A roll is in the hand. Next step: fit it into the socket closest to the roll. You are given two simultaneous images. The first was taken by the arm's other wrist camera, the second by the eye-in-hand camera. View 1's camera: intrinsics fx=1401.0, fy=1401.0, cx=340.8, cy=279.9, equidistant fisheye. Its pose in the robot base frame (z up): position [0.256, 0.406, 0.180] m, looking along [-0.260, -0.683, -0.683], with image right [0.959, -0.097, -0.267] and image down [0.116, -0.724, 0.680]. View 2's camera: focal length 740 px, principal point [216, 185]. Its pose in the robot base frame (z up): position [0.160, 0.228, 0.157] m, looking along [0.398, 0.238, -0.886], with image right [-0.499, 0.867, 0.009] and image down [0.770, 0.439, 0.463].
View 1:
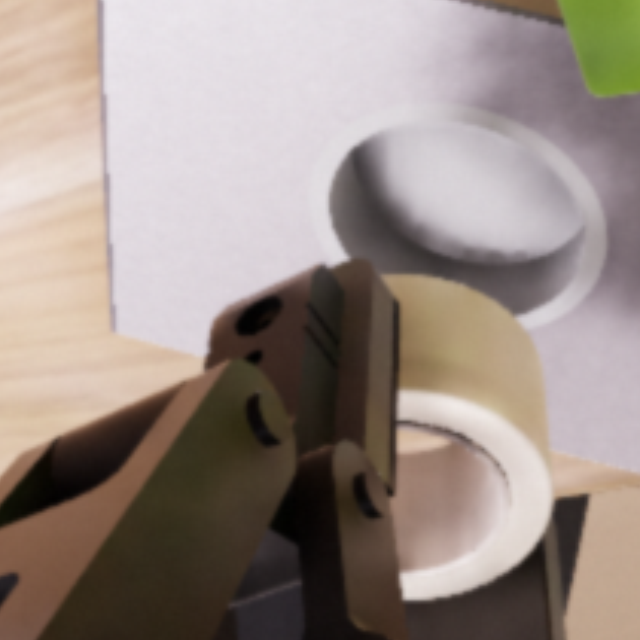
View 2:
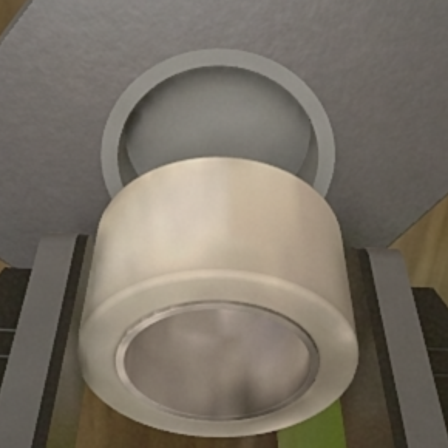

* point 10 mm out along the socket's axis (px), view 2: [218, 184]
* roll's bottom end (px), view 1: [401, 385]
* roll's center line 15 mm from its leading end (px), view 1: [400, 460]
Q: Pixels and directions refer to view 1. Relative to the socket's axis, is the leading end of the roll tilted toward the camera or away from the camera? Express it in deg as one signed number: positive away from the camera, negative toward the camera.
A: +10
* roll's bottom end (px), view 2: [219, 247]
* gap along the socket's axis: 33.4 mm
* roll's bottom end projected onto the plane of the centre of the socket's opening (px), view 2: [217, 159]
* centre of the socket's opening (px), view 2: [218, 162]
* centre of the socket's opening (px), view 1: [455, 226]
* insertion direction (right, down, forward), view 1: [0.27, -0.68, 0.68]
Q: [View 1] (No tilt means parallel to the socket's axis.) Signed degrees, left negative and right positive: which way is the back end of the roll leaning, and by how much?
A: +11°
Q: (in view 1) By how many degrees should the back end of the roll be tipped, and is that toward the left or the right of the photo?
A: 11°, toward the left.
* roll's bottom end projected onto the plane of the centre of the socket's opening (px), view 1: [452, 228]
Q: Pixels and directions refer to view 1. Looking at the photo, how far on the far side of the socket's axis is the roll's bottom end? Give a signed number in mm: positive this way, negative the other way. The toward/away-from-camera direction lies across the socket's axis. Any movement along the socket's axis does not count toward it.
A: +0.6
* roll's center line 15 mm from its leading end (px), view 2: [217, 321]
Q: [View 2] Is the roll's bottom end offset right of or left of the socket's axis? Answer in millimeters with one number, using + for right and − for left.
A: -0.2
